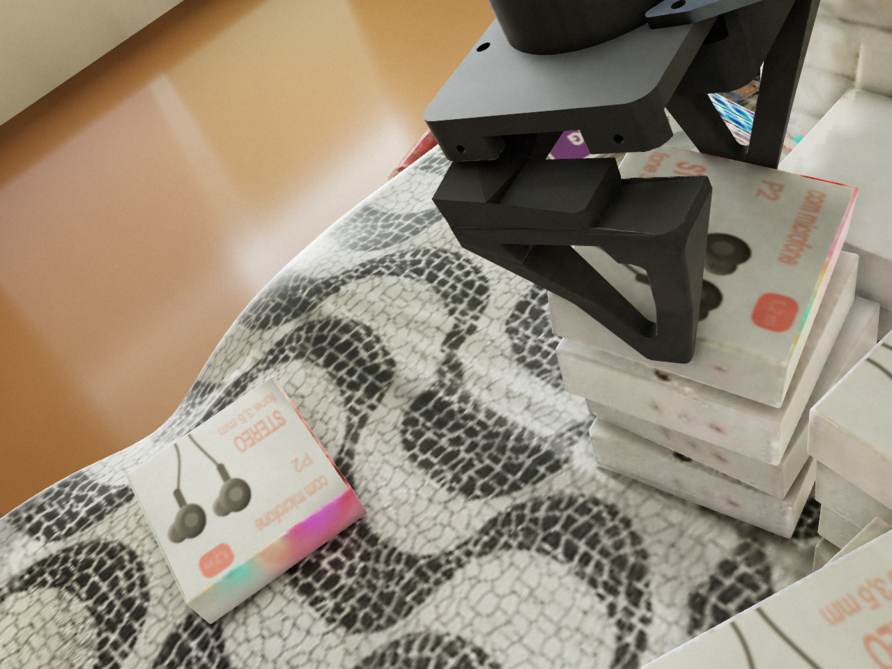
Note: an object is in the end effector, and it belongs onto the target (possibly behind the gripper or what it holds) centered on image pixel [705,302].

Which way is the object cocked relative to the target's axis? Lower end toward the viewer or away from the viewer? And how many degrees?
away, 3°
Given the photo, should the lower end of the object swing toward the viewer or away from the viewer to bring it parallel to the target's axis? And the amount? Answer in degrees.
toward, 3°
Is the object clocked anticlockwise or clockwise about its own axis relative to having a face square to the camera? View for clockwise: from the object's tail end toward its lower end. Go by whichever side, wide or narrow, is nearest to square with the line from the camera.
clockwise
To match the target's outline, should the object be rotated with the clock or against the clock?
with
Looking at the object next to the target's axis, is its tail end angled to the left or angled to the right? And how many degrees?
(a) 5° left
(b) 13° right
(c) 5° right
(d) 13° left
c
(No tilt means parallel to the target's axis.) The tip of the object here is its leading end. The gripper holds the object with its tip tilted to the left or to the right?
The tip is tilted to the left.
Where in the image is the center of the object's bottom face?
[700, 284]
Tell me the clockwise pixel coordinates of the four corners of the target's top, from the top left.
[646, 207], [858, 253], [779, 421], [555, 349]
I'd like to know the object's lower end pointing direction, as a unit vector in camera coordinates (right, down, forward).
[0.17, 0.60, 0.78]
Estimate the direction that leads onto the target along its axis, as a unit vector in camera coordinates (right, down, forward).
[0.25, 0.64, 0.73]
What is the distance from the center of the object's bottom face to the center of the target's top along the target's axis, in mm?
9.1 mm
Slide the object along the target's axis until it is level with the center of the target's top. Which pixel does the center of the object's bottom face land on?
[701, 302]
